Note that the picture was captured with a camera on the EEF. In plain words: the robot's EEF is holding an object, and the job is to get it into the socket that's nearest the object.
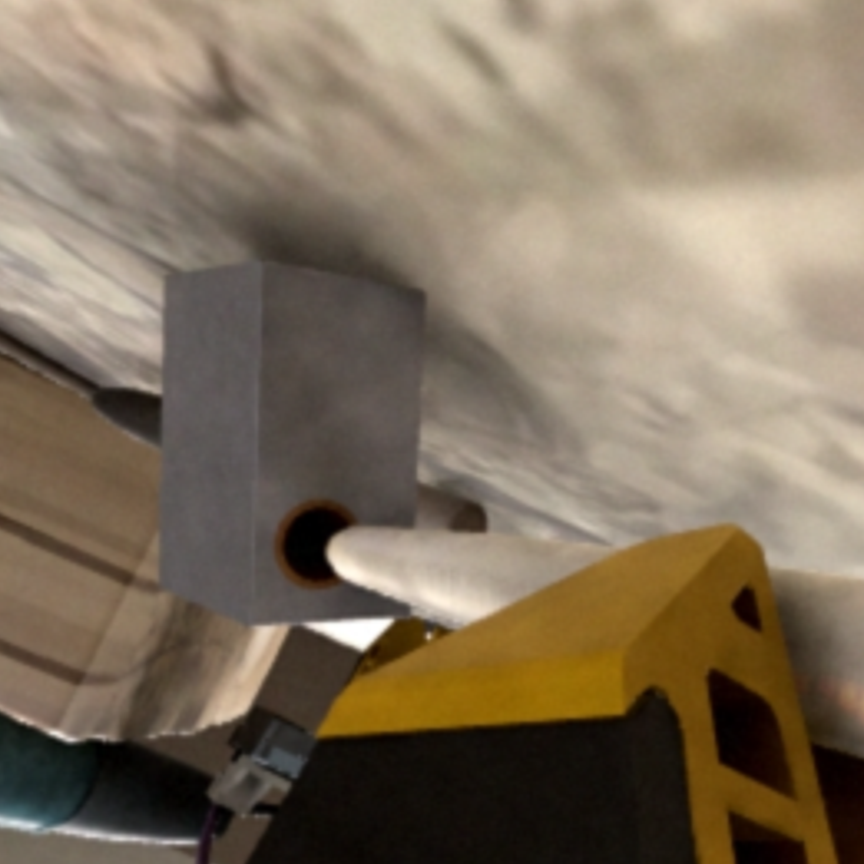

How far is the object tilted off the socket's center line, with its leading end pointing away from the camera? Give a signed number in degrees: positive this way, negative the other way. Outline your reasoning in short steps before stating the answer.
Leading end at (343, 550)
50 mm back along its center line: (524, 592)
If it were straight, that would be at (515, 597)
The difference has a component of 6.9 px away from the camera
At about 6.15 px/mm, that's 6.9 / 6.15 = 1.1 mm
Its rear end leans asin(1.1 / 50) = 1° that way, so its leading end points toward the camera
=> -1

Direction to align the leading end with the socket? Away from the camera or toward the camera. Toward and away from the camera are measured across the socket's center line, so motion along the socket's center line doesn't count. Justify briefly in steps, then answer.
Leading end at (343, 550), socket at (319, 544)
Gap along the axis ≈ 0.1 mm
Pushed straight in, it lands at (342, 550)
Its miss has a component of 23.8 px away from the camera
Scale that way ≈ 5.78 px/mm
Offset = 23.8 / 5.78 = 4.1 mm
=> Toward

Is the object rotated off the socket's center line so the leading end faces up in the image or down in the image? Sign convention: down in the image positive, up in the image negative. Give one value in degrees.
1
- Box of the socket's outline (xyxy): [282, 507, 355, 581]
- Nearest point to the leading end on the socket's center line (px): (319, 544)
